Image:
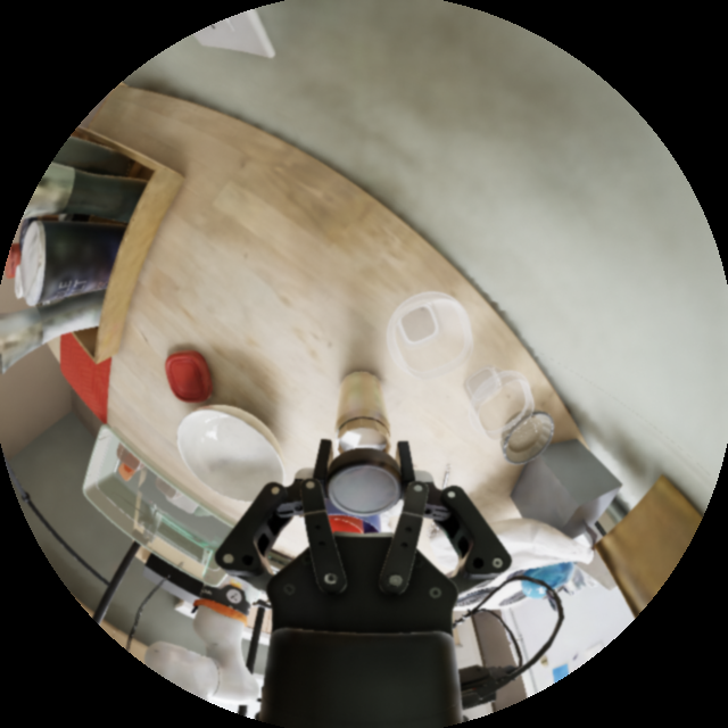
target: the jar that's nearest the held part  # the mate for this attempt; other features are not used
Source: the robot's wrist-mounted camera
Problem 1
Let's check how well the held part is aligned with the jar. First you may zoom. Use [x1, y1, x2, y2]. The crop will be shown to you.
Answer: [310, 410, 460, 560]
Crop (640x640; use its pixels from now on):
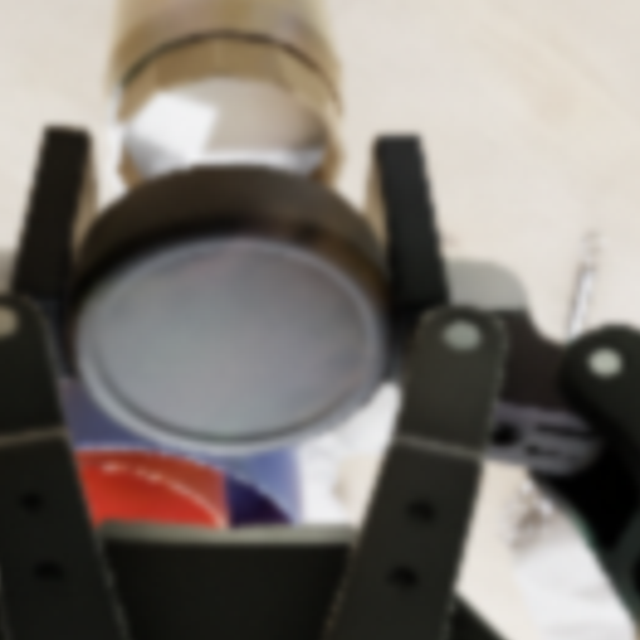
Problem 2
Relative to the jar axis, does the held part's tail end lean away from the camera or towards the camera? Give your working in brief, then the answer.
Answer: If it were straight, the held part would be seen about 45° from end-on
It's seen about 38° from end-on
Its tail end leans 45 - 38 = 7° towards the camera, so its leading end points away from the camera
Final answer: Towards
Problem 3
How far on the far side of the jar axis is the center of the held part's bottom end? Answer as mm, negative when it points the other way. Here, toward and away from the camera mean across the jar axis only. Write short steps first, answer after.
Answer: Leading end at (230, 288), jar at (225, 168)
Gap along the axis ≈ 33.6 mm
Pushed straight on, it lands at (227, 155)
Its miss has a component of 12.6 px towards the camera
Scale that way ≈ 4.3 px/mm
Offset = 12.6 / 4.3 = 2.9 mm
Final answer: -2.9
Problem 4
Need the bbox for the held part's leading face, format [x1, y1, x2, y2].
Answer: [71, 156, 386, 398]
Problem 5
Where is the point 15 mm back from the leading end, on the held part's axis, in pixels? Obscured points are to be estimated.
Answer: (233, 350)
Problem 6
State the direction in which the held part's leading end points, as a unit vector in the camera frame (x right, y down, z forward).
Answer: [-0.03, -0.21, 0.98]
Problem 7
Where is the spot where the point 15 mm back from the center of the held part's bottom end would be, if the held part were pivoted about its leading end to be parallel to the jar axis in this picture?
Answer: (231, 360)
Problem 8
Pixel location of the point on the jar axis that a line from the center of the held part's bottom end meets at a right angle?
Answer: (228, 301)
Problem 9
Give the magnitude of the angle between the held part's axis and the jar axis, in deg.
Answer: 8°
